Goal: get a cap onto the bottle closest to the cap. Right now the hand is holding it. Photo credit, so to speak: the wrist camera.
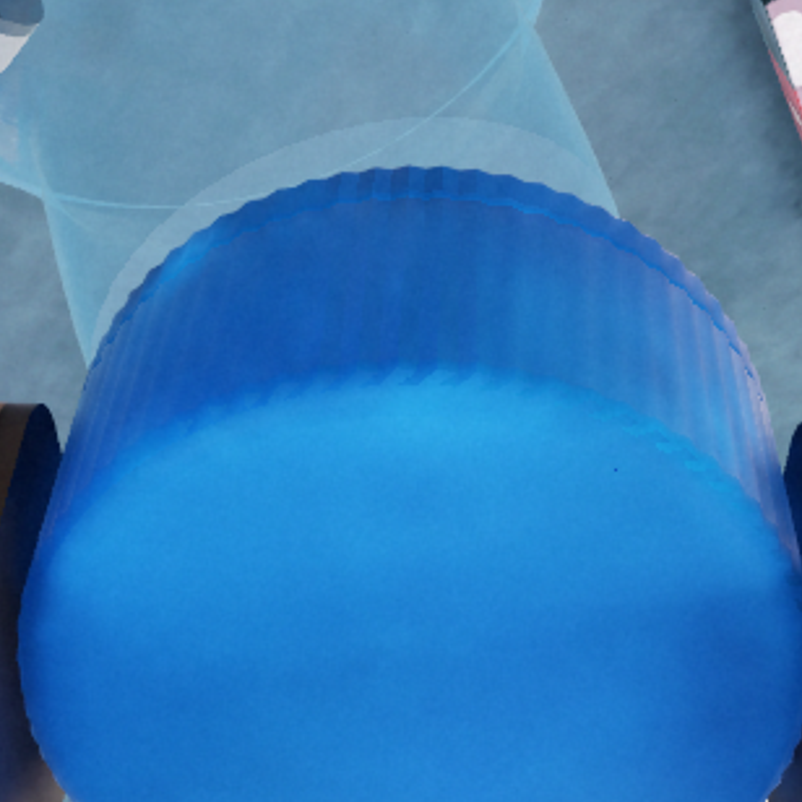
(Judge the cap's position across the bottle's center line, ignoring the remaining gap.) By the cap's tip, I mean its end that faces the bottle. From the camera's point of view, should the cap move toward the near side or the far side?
Toward the near side.
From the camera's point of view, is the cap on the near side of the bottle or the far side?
The far side.
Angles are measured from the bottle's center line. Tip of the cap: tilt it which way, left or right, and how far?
13.1° to the left
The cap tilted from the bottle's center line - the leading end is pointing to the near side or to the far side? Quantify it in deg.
21.8° to the far side
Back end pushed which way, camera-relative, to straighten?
Away from the camera.
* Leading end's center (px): (426, 473)
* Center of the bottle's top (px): (367, 326)
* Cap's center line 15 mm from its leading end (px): (420, 644)
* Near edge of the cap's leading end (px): (350, 167)
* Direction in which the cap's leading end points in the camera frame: [-0.02, -0.60, 0.80]
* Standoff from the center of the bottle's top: 1.0 cm
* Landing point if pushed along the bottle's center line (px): (379, 347)
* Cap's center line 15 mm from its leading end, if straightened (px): (505, 688)
